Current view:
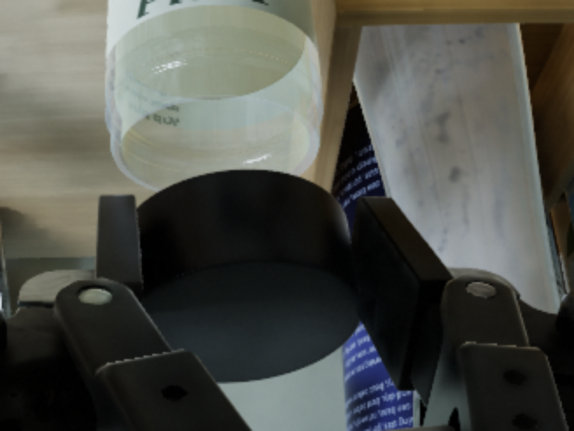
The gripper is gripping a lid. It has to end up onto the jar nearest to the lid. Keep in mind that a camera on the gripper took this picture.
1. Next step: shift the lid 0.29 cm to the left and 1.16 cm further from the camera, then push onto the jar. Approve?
No. That move goes the wrong way. Tilt the lid's rear end 4° to the left and 11° further from the camera, pivoting on its leading end. Move the lid 0.29 cm to the left and 1.16 cm nearer to the camera. Then push it straight on.
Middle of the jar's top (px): (215,152)
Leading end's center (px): (233,243)
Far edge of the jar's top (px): (218,200)
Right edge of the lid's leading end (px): (347,233)
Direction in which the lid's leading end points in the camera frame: [-0.02, -0.74, 0.67]
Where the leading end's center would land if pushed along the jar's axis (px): (230,178)
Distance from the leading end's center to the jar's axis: 1.20 cm
